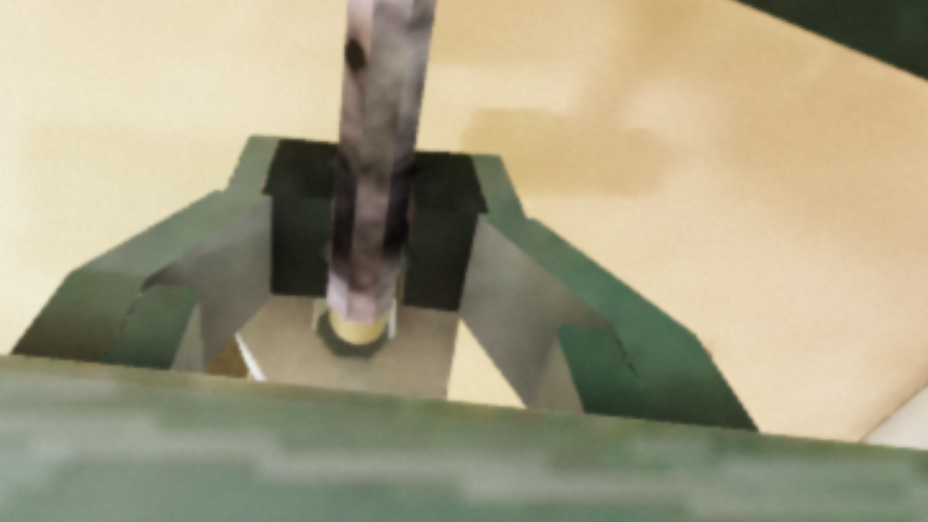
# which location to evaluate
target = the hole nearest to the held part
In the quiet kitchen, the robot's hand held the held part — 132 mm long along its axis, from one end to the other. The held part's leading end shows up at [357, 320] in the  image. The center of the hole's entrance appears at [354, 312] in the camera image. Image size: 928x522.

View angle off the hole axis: 20°
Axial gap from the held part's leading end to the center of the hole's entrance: 2 mm
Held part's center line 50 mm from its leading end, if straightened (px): [372, 152]
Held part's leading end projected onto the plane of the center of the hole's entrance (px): [357, 324]
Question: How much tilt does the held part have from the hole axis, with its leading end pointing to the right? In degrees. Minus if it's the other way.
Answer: -1
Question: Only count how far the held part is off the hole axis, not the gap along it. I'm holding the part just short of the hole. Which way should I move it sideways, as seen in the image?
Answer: Left.
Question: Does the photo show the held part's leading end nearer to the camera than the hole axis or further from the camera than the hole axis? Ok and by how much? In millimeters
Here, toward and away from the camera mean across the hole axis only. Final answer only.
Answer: Nearer, 2 mm
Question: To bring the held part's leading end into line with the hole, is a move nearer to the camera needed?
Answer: No
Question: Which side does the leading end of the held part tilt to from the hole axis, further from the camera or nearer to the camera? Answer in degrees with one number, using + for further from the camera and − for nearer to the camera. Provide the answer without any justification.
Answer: -20
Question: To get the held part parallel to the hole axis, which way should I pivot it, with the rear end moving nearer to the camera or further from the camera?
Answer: Nearer
